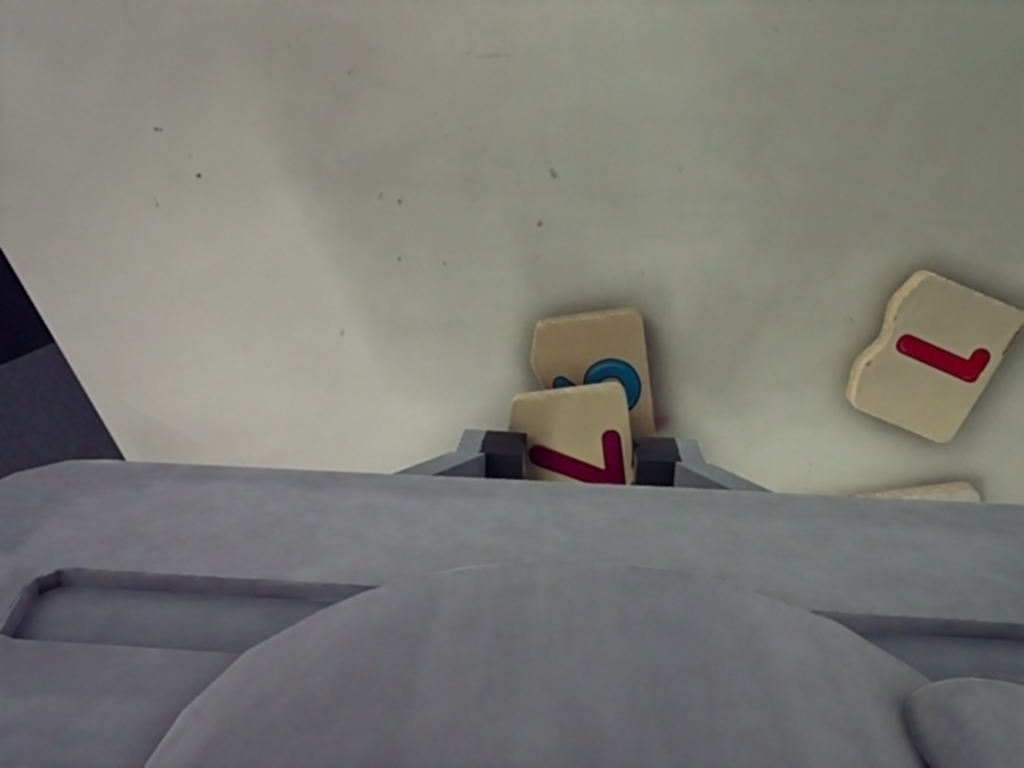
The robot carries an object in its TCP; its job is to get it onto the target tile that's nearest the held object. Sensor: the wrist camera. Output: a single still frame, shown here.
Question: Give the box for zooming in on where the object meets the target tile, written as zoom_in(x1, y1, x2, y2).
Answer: zoom_in(420, 290, 790, 660)
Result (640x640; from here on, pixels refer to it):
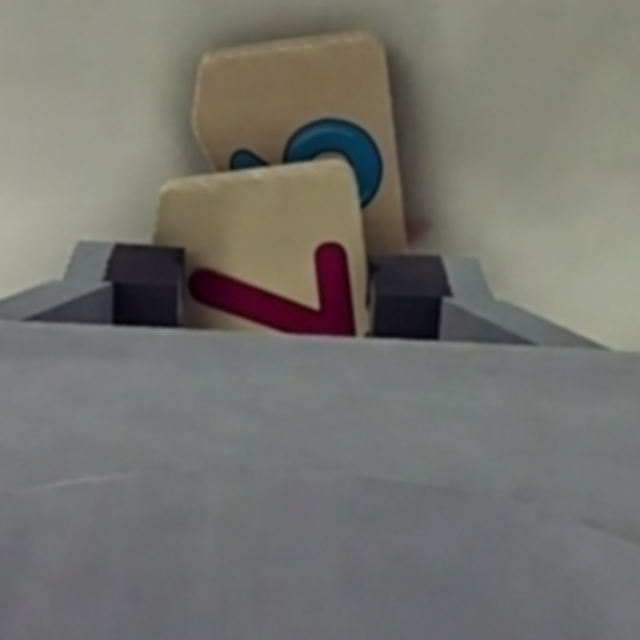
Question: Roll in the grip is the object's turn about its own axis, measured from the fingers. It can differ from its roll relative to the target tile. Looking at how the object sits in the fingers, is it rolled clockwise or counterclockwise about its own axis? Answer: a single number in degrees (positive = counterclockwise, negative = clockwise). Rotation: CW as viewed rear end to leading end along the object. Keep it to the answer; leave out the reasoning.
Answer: 10
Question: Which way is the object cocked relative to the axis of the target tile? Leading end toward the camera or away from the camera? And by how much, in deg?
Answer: Away, 6°
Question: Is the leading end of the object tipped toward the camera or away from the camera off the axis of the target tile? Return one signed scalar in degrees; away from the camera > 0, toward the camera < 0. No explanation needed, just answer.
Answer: 6
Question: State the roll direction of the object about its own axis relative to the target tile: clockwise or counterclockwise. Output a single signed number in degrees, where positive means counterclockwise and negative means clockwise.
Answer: 0
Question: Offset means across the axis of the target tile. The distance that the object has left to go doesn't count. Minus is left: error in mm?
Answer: -4.2 mm
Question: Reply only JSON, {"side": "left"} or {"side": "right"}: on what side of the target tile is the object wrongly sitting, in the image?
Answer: {"side": "left"}
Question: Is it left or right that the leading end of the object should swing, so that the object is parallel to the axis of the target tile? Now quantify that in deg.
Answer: Right, 1°
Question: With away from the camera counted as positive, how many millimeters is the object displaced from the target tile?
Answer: 13.4 mm
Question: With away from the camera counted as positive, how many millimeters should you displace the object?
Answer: -13.4 mm
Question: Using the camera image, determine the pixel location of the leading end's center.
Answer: (264, 295)
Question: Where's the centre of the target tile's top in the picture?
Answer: (299, 169)
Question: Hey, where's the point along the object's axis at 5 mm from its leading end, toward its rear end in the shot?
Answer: (264, 306)
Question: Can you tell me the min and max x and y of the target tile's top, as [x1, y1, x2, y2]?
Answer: [182, 34, 411, 294]
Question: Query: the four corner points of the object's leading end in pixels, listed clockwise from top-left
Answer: (143, 182), (352, 156), (383, 406), (181, 428)
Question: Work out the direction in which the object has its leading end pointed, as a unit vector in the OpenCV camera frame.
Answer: [0.08, -0.20, 0.98]
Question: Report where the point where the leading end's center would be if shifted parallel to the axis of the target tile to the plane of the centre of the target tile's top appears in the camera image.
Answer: (267, 255)
